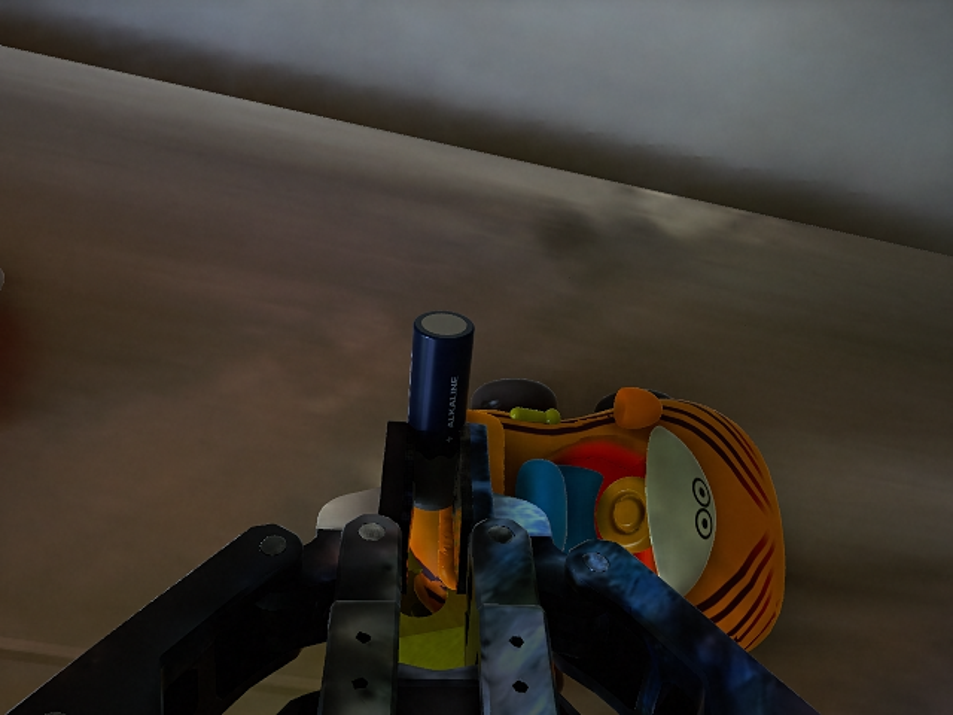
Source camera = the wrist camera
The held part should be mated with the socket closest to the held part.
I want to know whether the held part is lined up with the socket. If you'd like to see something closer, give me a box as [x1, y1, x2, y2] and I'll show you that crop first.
[270, 280, 670, 680]
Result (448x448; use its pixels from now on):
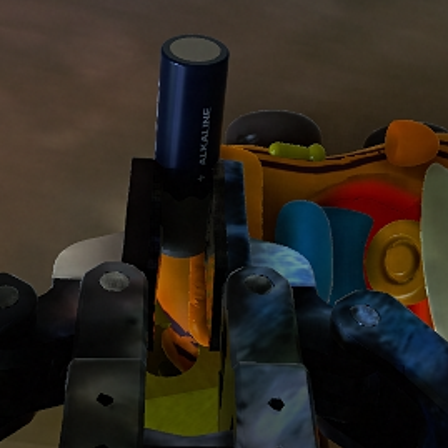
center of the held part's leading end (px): (180,243)
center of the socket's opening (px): (166,349)
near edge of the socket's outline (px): (165,377)
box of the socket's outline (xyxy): [134, 323, 198, 377]
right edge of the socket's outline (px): (198,350)
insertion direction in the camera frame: [-0.07, 0.79, 0.61]
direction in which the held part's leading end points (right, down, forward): [-0.09, 0.86, 0.50]
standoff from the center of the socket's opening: 25.8 mm
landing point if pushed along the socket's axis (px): (176,315)
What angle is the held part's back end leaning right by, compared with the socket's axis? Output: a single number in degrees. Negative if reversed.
1
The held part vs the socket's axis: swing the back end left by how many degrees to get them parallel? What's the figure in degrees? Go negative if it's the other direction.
1
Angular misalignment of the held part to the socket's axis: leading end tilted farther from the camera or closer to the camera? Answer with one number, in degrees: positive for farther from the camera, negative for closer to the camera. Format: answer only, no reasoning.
-8
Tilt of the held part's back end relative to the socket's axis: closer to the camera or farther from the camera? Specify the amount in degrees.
farther, 8°
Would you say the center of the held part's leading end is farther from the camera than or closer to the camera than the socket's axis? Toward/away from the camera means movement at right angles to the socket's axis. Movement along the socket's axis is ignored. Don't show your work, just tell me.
farther
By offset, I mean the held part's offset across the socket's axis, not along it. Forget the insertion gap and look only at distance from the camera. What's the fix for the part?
Move it toward the camera.
